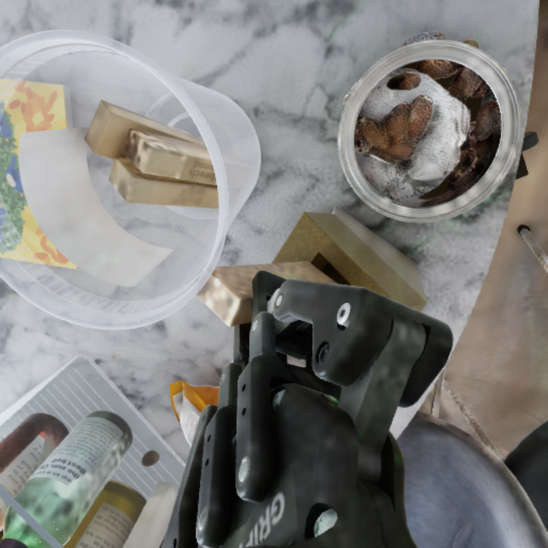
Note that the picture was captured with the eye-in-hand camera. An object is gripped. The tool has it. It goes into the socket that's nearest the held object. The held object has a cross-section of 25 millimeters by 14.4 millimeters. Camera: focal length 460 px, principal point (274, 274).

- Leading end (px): (318, 284)
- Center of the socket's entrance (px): (326, 279)
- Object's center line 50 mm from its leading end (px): (255, 291)
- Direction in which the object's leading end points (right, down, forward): [0.65, -0.06, 0.76]
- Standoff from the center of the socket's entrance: 5 mm
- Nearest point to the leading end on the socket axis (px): (321, 280)
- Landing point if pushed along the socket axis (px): (323, 283)
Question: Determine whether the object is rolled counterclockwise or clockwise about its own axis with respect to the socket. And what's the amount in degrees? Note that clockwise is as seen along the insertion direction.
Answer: Counterclockwise, 10°
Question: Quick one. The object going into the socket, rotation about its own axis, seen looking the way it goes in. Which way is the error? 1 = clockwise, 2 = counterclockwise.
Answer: 2
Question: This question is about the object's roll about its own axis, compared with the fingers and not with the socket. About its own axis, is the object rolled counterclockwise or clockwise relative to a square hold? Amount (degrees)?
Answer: Counterclockwise, 8°
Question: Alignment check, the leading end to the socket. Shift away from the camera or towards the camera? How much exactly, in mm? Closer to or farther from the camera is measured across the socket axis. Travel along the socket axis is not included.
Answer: Towards, 2 mm
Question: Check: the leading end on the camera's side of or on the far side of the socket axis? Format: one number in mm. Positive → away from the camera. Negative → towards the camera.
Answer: 2
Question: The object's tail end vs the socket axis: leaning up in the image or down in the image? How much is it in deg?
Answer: 0°
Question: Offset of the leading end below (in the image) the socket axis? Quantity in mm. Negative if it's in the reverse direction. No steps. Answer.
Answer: 2
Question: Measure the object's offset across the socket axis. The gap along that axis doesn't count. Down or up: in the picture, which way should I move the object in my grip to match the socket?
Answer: up
